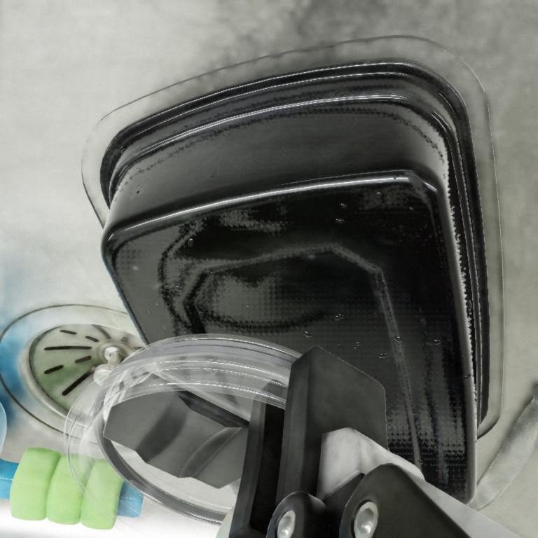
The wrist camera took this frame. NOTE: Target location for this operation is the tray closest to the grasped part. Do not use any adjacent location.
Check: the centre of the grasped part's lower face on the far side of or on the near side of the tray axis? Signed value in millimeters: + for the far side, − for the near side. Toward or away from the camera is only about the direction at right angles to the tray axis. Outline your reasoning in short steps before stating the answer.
Leading end at [235, 434], tray at [319, 401]
Gap along the axis ≈ 37.4 mm
Pushed straight on, it lands at [248, 342]
Its miss has a component of 53.2 px to the near side
Scale that way ≈ 1.86 px/mm
Offset = 53.2 / 1.86 = 28.6 mm
Answer: -28.6
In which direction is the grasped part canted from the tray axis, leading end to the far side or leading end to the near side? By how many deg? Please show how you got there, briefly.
If it were straight, the grasped part would be seen about 55° from end-on
It's seen about 54° from end-on
Its tail end leans 55 - 54 = 1° to the near side, so its leading end points to the far side
Answer: Far side, 1 deg
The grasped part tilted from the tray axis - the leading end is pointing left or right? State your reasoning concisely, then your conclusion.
Leading end at [235, 434]
10 mm back along its center line: [229, 464]
If it were straight, that would be at [231, 465]
The difference has a component of 2.4 px left
At about 3.6 px/mm, that's 2.4 / 3.6 = 0.7 mm
Its tail end leans asin(0.7 / 10) = 4° that way, so its leading end points right
Answer: Right
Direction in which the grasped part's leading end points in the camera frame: [0.14, -0.58, 0.80]
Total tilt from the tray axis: 4 deg
